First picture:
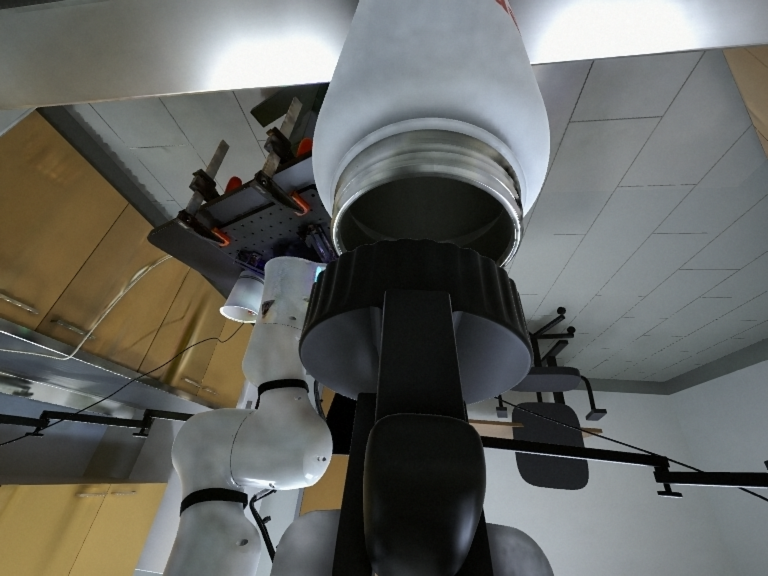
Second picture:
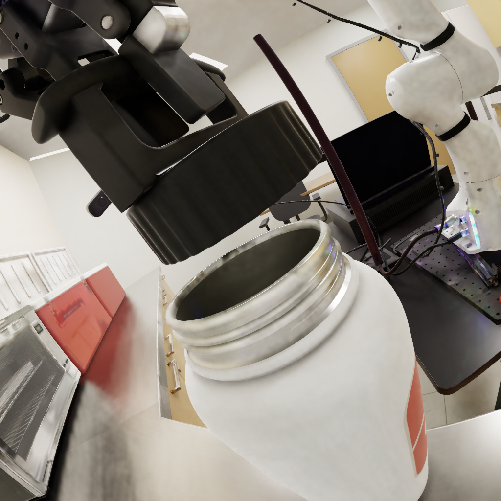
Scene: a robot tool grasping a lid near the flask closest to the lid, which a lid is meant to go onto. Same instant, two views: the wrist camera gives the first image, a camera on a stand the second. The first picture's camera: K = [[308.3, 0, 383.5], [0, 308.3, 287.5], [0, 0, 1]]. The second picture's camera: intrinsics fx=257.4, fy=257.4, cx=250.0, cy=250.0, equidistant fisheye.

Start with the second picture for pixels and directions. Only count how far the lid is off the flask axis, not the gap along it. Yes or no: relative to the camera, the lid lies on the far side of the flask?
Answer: Yes
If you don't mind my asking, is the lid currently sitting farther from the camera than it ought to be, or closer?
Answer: farther
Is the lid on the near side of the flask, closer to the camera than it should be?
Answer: No
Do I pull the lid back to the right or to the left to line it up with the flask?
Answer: left
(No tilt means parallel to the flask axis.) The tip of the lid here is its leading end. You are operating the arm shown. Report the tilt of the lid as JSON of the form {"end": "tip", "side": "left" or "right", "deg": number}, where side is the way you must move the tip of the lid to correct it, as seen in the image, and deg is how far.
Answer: {"end": "tip", "side": "left", "deg": 5}
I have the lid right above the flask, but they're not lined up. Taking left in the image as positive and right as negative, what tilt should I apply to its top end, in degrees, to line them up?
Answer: -5°
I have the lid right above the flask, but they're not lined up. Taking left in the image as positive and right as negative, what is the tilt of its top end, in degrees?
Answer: 5°
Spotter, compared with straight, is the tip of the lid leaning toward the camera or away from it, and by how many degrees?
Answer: Away from the camera, 6°
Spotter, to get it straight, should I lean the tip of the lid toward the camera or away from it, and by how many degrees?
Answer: Toward the camera, 6°
